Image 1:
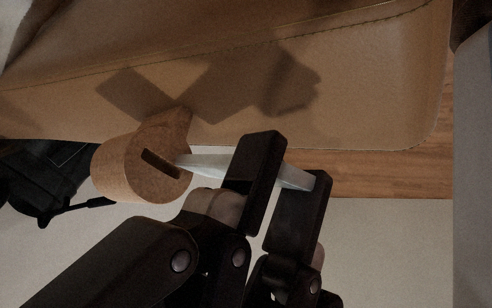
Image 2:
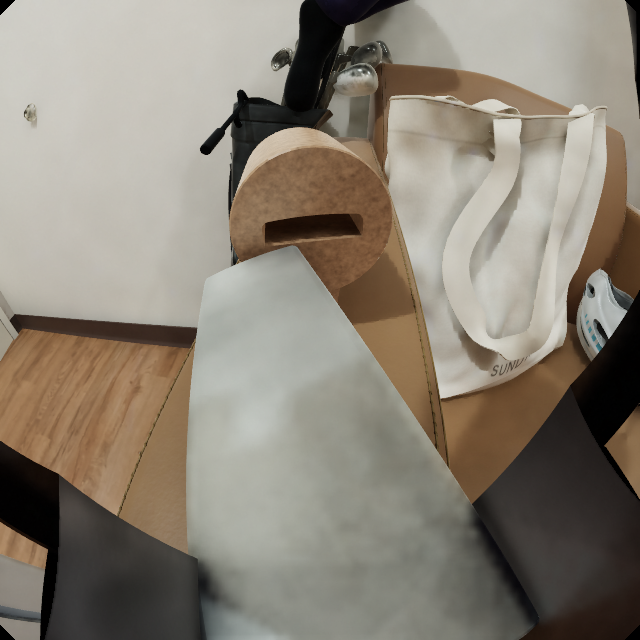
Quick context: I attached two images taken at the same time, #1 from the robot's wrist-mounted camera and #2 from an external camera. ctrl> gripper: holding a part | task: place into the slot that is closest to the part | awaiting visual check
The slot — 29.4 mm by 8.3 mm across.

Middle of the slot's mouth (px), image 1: (162, 164)
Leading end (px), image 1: (195, 166)
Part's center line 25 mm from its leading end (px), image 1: (213, 168)
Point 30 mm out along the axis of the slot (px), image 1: (191, 161)
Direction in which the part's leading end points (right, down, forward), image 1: [-0.57, 0.00, 0.82]
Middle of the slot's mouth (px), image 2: (313, 228)
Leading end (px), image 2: (252, 270)
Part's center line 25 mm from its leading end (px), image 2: (261, 311)
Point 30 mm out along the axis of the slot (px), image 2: (331, 288)
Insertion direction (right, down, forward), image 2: [-0.14, -0.66, 0.74]
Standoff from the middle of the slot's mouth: 5.9 mm
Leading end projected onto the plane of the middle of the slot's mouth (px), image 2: (253, 260)
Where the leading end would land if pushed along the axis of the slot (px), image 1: (189, 167)
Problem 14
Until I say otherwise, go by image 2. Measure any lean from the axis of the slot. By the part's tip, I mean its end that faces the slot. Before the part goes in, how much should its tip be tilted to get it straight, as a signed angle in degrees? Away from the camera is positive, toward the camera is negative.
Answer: -10.7°
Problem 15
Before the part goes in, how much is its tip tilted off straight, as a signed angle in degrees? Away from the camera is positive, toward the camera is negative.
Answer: +10.7°
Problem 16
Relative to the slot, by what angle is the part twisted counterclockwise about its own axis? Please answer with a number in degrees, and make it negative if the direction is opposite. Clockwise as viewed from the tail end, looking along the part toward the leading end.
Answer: 10.5
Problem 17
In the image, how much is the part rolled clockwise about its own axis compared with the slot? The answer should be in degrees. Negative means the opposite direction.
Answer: -10.5
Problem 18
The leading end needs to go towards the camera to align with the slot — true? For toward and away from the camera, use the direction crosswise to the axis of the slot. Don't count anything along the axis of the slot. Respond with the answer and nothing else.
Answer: Yes
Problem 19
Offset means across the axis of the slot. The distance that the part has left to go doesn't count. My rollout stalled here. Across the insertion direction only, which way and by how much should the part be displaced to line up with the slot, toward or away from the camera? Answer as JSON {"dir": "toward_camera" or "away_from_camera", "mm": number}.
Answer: {"dir": "toward_camera", "mm": 8.7}
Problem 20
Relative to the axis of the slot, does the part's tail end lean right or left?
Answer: Right
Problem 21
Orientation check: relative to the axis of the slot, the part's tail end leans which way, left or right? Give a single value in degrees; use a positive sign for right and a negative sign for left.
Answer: 7.7
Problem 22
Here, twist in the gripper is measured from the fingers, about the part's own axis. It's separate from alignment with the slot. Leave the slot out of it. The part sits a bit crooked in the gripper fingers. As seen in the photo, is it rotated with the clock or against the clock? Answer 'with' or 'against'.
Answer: against
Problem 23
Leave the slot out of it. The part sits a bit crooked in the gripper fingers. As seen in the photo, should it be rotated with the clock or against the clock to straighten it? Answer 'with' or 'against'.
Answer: with
